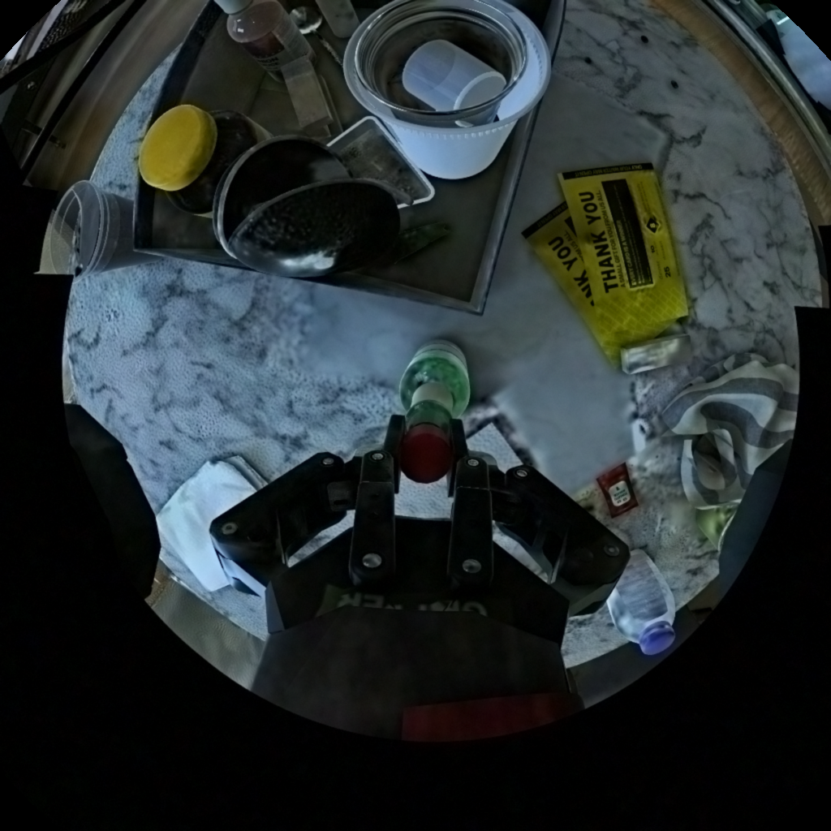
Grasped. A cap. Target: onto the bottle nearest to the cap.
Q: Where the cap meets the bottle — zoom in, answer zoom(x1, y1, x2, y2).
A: zoom(370, 380, 470, 480)
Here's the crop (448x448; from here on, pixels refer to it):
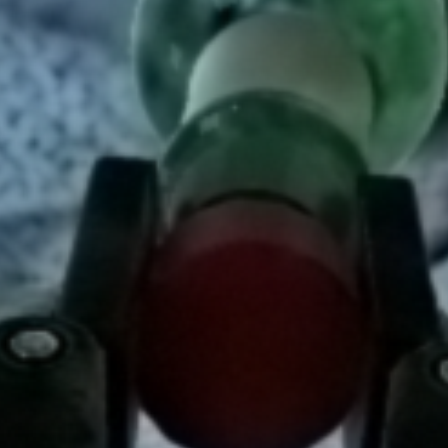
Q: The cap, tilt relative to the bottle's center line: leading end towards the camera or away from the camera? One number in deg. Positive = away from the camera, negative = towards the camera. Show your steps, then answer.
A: If it were straight, the cap would be seen about 24° from end-on
It's seen about 20° from end-on
Its rear end leans 24 - 20 = 4° towards the camera, so its leading end points away from the camera
Final answer: +4
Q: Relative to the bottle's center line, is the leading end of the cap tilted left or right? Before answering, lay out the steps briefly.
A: Leading end at (248, 304)
10 mm back along its center line: (247, 339)
If it were straight, that would be at (241, 345)
The difference has a component of 5.2 px right
At about 10.13 px/mm, that's 5.2 / 10.13 = 0.5 mm
Its rear end leans asin(0.5 / 10) = 3° that way, so its leading end points left
Final answer: left
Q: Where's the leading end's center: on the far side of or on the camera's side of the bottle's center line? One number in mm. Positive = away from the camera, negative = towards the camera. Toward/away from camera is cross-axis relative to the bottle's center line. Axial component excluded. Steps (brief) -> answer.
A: Leading end at (248, 304), bottle at (252, 267)
Gap along the axis ≈ 1.6 mm
Pushed straight on, it lands at (249, 298)
Its miss has a component of 30.7 px away from the camera
Scale that way ≈ 8.75 px/mm
Offset = 30.7 / 8.75 = 3.5 mm
Final answer: +3.5
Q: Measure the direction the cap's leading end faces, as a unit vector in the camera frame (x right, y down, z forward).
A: [0.04, -0.26, 0.96]
